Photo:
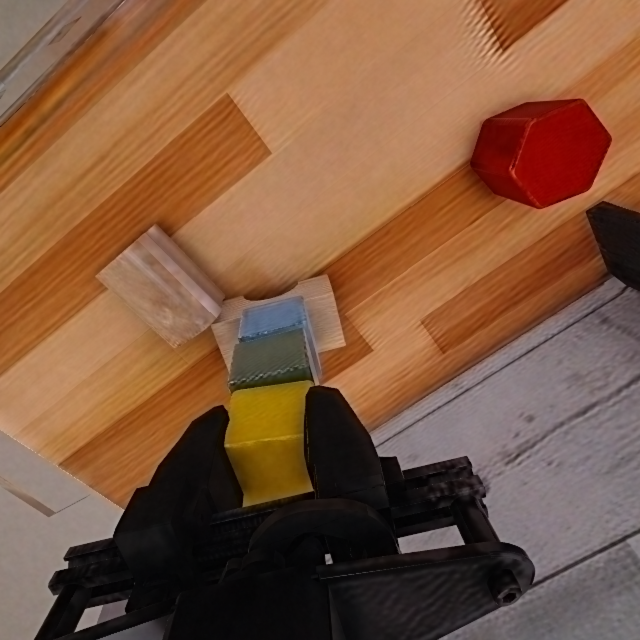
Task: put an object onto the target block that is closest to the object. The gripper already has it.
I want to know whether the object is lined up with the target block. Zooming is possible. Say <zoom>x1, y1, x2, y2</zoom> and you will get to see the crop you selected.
<zoom>150, 320, 360, 530</zoom>
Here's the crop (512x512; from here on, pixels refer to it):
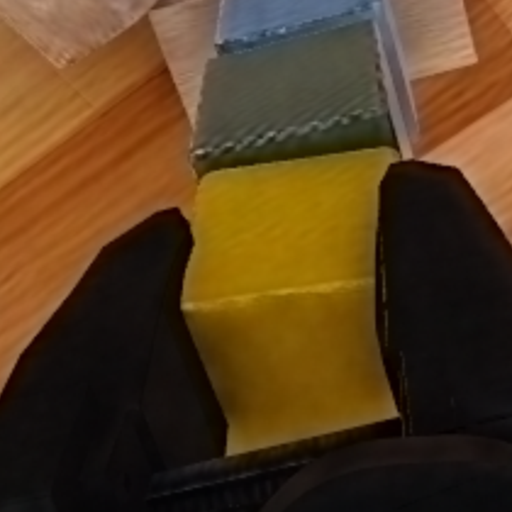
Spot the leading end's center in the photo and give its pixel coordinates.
[314, 237]
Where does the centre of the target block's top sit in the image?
[314, 212]
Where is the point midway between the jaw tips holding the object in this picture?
[306, 258]
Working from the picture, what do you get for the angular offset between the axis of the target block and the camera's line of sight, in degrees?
37°
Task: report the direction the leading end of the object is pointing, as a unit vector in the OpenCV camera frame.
[-0.07, -0.42, 0.91]
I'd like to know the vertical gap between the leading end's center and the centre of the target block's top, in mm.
1.2 mm
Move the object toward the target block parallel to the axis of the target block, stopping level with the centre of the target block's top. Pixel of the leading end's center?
[314, 232]
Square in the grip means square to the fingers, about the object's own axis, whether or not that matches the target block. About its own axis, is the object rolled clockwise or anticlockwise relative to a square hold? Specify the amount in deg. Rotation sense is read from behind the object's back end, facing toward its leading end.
Clockwise, 6°
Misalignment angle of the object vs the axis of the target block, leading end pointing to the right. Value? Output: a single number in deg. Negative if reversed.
1
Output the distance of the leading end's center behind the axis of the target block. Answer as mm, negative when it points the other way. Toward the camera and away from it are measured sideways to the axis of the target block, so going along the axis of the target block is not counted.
3.7
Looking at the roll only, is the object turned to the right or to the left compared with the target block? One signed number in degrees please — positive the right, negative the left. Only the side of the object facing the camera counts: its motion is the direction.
6
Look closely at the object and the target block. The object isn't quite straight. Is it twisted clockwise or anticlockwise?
clockwise
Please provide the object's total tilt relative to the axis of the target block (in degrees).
2°
